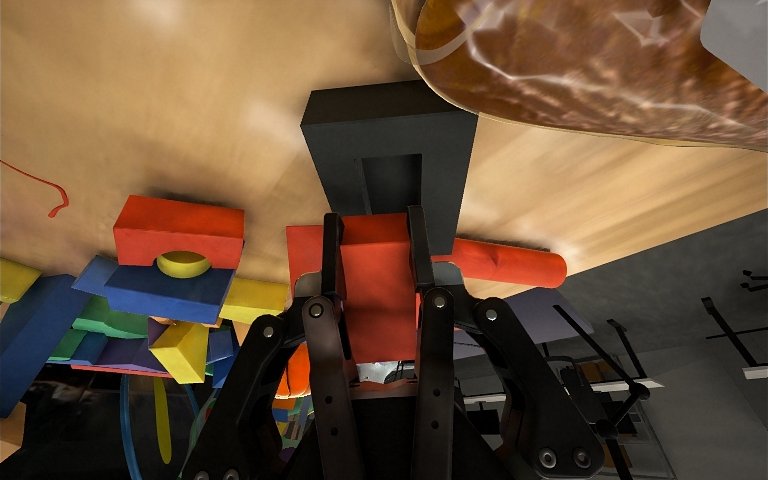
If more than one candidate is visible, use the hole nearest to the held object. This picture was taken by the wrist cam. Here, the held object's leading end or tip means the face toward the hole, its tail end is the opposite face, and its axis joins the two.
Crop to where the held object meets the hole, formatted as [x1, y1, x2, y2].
[220, 120, 520, 420]
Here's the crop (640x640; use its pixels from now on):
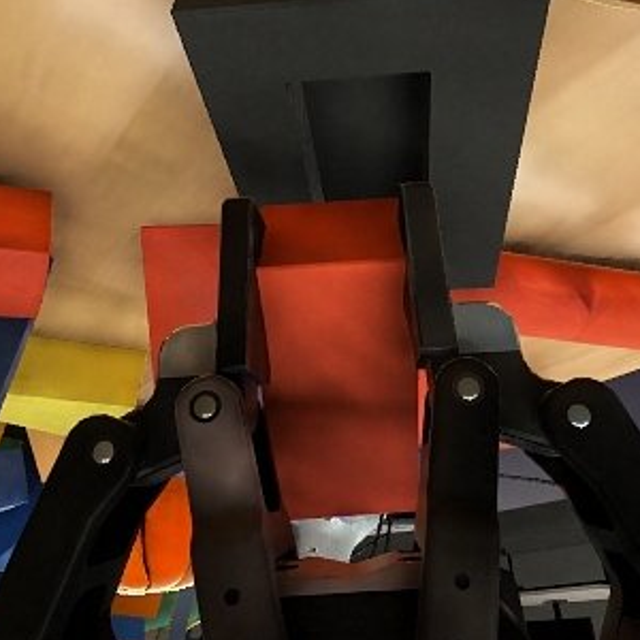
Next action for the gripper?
Tilt the held object's tail end 3° to the left and 28° further from the camera, pivoting on its leading end. Roll it 3° anticlockwise, as seen from its tail end. Shift the held object 9.5 mm to the right and 18.5 mm nearer to the camera. Then guide it straight in.
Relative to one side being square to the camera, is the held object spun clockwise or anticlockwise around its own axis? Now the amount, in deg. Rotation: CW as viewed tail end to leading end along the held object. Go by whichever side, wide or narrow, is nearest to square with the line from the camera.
anticlockwise, 1°
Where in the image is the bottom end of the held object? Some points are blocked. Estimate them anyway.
[337, 320]
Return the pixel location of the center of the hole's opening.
[368, 179]
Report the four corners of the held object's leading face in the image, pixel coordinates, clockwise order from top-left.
[260, 204], [397, 196], [400, 415], [287, 423]
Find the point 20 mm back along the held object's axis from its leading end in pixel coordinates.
[339, 360]
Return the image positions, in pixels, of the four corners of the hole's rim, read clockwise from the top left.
[285, 82], [431, 70], [427, 249], [324, 255]
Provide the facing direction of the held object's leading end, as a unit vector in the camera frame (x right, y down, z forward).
[-0.05, -0.43, 0.90]
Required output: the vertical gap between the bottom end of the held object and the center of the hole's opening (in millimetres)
39.1 mm
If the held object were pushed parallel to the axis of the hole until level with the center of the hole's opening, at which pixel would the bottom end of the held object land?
[338, 218]
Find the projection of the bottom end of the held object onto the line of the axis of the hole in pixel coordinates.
[371, 285]
